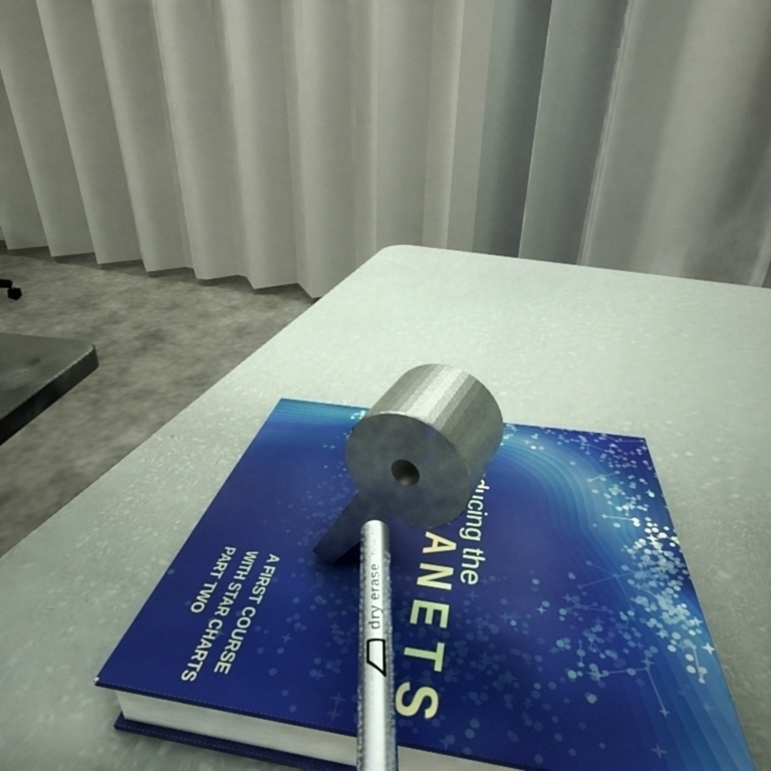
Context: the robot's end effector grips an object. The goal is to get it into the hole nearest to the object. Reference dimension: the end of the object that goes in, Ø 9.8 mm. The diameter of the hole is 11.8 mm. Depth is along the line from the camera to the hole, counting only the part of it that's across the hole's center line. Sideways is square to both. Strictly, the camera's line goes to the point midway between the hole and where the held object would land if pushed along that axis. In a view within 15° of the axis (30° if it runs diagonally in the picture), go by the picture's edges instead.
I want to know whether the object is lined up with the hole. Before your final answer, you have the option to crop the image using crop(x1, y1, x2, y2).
crop(250, 410, 470, 630)
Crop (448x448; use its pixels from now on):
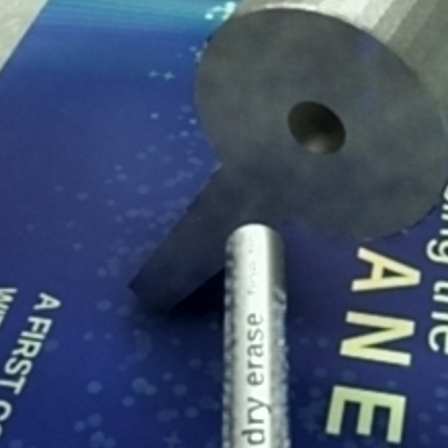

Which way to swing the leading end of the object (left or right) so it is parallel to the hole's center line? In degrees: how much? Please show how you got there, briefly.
Leading end at (255, 243)
30 mm back along its center line: (256, 386)
If it were straight, that would be at (166, 370)
The difference has a component of 82.8 px right
At about 6.78 px/mm, that's 82.8 / 6.78 = 12.2 mm
Its rear end leans asin(12.2 / 30) = 24° that way, so its leading end points left
Answer: 24° right

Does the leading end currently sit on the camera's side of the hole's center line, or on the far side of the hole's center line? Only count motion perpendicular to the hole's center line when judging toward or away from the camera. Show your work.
Leading end at (255, 243), hole at (316, 127)
Gap along the axis ≈ 27.5 mm
Pushed straight in, it lands at (320, 150)
Its miss has a component of 15.9 px away from the camera
Scale that way ≈ 3.87 px/mm
Offset = 15.9 / 3.87 = 4.1 mm
Answer: far side

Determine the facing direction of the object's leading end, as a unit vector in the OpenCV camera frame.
[-0.02, -0.50, 0.87]

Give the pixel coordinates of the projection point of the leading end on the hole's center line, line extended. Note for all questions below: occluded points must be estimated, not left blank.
(249, 219)
